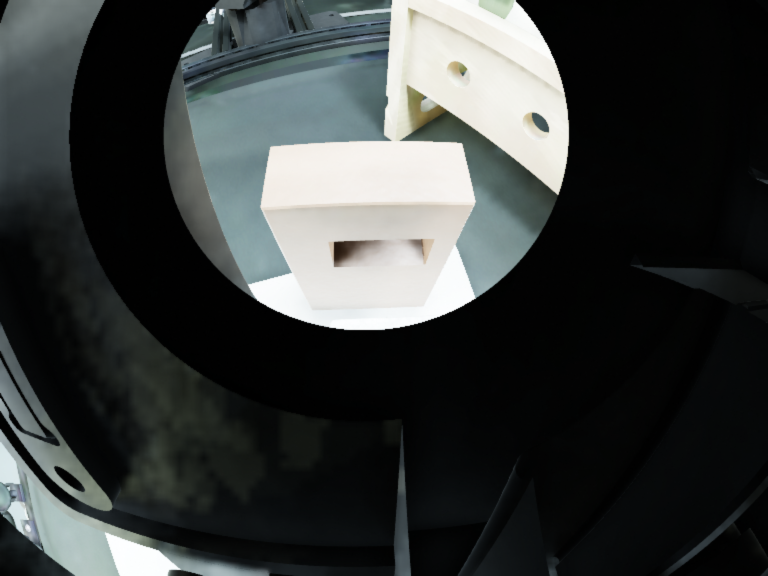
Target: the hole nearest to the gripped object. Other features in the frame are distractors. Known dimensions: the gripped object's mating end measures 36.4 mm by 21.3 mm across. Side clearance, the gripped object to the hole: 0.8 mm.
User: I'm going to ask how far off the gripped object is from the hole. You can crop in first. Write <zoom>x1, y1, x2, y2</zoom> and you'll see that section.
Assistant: <zoom>260, 130, 470, 340</zoom>
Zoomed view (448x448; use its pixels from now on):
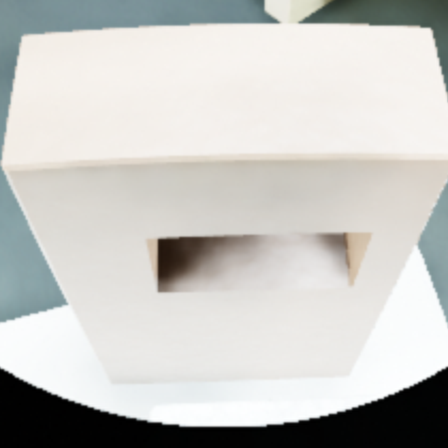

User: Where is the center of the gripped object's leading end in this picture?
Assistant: (268, 415)

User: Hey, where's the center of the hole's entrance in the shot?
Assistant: (257, 264)

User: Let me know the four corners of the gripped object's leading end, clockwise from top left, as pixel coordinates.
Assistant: (148, 404), (390, 392), (368, 424), (164, 434)

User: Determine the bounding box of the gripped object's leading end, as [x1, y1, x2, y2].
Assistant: [148, 392, 390, 434]

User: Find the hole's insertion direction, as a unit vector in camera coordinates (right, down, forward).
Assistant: [-0.05, -0.94, 0.34]

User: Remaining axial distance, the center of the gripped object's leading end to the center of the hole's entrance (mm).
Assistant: 28.8 mm

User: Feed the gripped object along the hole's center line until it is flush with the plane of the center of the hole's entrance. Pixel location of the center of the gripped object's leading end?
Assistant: (259, 255)

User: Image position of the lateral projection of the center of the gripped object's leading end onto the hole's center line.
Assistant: (266, 421)

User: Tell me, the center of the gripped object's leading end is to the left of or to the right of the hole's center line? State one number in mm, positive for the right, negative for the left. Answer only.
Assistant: 0.5

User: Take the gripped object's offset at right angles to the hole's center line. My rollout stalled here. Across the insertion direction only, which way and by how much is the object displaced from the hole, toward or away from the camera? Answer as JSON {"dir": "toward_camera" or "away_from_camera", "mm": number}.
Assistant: {"dir": "toward_camera", "mm": 3.4}

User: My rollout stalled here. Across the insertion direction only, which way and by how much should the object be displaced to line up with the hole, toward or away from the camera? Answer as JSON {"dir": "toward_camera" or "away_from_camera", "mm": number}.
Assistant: {"dir": "away_from_camera", "mm": 3.4}

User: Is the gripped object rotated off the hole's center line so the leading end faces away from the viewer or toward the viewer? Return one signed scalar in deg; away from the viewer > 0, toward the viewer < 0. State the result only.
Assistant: -1

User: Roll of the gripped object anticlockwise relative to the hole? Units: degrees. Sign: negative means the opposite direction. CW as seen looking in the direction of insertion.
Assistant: 2
